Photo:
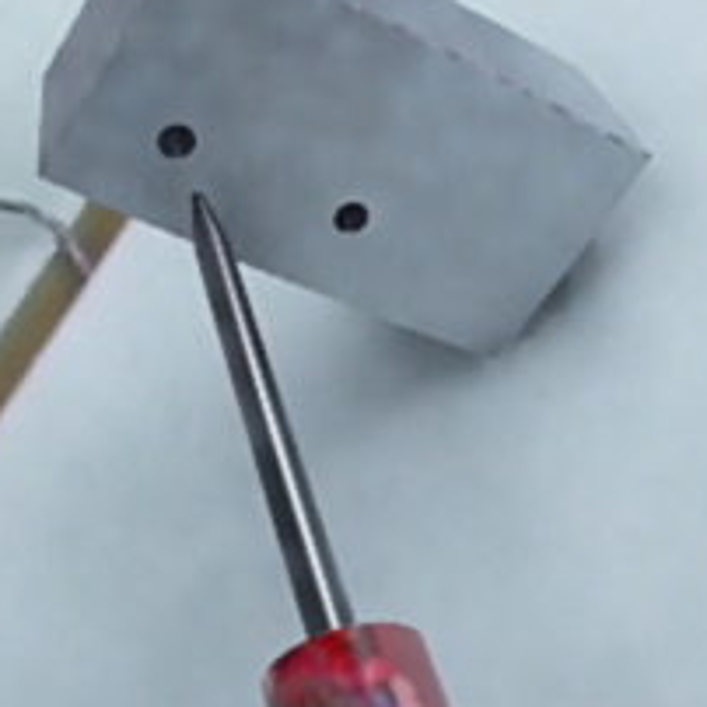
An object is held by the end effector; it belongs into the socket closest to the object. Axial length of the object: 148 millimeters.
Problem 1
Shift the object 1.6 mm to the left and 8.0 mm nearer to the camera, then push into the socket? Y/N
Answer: No. Tilt the object's rear end 4 degrees to the left and 3 degrees nearer to the camera, pivoting on its leading end. Then make that move, and push it straight in.
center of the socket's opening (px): (176, 141)
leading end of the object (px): (197, 197)
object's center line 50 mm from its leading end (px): (278, 464)
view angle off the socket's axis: 30 degrees
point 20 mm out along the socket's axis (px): (189, 222)
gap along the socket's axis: 2.2 mm
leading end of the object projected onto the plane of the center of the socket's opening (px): (195, 188)
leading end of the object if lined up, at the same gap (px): (177, 149)
